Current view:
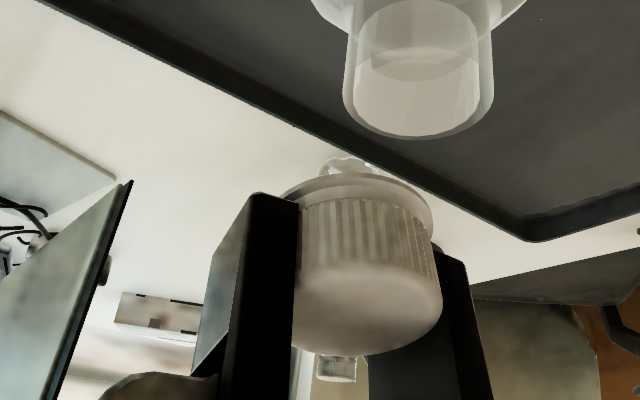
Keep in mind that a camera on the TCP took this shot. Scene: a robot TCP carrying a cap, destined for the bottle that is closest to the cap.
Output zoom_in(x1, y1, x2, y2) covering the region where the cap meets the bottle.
zoom_in(180, 0, 560, 380)
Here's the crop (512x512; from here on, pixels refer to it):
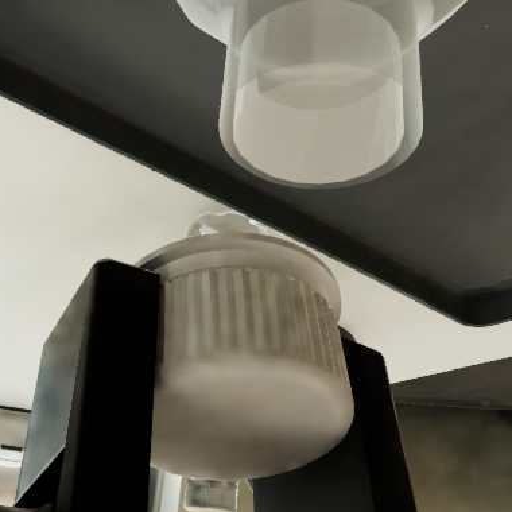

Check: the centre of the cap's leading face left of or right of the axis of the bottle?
Left

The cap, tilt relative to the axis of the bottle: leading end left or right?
Left

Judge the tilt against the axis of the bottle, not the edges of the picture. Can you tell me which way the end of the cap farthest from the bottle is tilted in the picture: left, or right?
Right

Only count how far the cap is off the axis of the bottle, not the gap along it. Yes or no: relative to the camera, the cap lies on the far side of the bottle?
Yes

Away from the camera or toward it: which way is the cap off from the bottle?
away

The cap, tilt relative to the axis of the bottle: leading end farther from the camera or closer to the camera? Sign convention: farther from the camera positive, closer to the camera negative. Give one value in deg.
14

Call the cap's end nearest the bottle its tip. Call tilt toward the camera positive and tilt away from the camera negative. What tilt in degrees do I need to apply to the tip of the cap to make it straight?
+14°
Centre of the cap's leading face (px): (225, 308)
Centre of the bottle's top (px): (315, 137)
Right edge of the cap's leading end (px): (338, 303)
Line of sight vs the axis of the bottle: 52°
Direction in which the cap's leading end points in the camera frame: [-0.03, -0.75, 0.66]
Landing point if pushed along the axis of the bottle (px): (241, 142)
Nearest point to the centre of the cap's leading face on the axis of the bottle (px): (308, 308)
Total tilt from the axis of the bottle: 17°
